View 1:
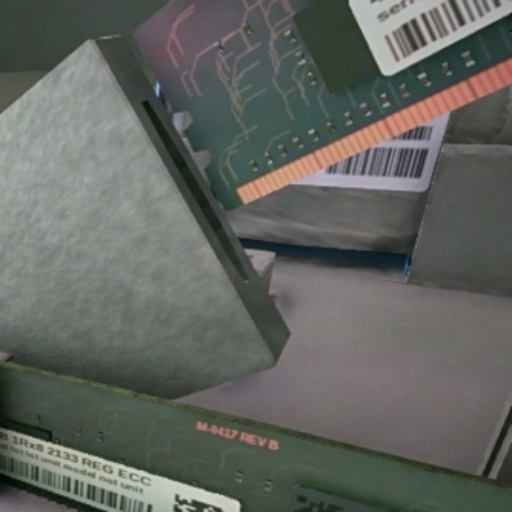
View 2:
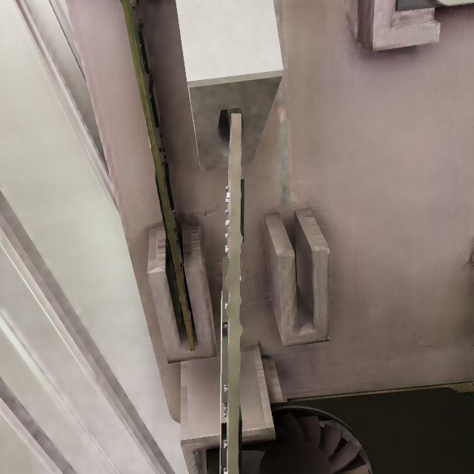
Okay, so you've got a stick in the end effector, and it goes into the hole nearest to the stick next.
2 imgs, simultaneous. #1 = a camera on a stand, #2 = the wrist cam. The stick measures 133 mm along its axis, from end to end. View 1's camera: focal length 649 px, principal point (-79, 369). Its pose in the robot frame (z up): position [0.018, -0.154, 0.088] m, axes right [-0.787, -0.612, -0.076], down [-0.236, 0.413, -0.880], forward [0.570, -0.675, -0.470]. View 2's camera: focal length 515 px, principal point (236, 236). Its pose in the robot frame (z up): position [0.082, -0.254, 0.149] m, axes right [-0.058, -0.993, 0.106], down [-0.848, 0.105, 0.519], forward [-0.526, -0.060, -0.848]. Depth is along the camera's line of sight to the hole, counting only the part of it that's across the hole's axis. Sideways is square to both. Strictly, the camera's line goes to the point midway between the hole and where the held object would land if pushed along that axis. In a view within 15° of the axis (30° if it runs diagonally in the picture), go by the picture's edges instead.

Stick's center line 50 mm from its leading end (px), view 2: (230, 456)
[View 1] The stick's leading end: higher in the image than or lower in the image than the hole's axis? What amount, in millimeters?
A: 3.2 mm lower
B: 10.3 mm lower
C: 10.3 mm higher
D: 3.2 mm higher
C
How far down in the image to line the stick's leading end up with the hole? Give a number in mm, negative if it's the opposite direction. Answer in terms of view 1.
10.3
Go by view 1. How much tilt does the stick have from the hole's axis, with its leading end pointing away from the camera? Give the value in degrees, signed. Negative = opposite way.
8
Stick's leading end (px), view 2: (233, 138)
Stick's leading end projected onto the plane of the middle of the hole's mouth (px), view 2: (231, 120)
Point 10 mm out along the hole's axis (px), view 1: (260, 156)
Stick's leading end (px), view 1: (181, 123)
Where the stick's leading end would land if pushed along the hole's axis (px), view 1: (163, 134)
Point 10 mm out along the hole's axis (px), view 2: (238, 191)
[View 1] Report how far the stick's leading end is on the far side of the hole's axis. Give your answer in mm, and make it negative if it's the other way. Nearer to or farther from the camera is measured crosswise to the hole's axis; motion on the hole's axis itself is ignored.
-0.4
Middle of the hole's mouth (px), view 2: (231, 136)
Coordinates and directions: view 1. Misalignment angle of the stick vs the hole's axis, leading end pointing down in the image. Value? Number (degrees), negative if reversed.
-2
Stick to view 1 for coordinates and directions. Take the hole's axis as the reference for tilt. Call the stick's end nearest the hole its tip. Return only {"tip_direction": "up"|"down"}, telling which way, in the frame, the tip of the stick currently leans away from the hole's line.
{"tip_direction": "up"}
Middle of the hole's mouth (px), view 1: (197, 191)
